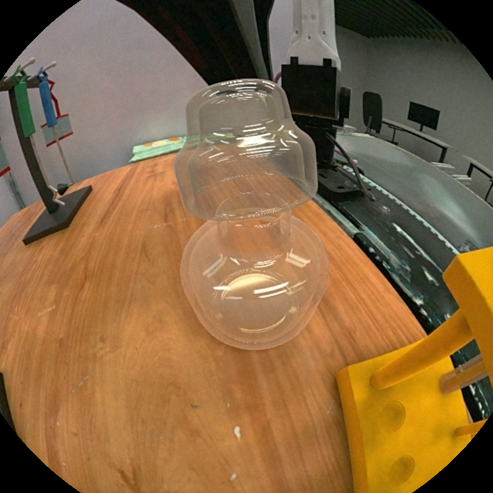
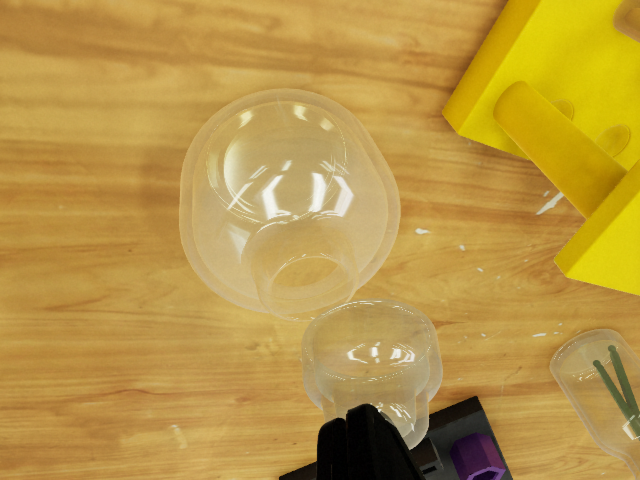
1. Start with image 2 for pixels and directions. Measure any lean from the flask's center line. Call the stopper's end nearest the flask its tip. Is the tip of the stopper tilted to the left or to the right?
The tip is tilted to the right.
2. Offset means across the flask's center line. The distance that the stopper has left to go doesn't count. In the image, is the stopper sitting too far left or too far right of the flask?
Right
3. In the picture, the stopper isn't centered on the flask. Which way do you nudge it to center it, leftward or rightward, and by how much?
Leftward, 12 mm
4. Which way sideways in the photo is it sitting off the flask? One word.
right
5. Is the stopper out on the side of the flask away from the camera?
Yes
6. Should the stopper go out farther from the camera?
No
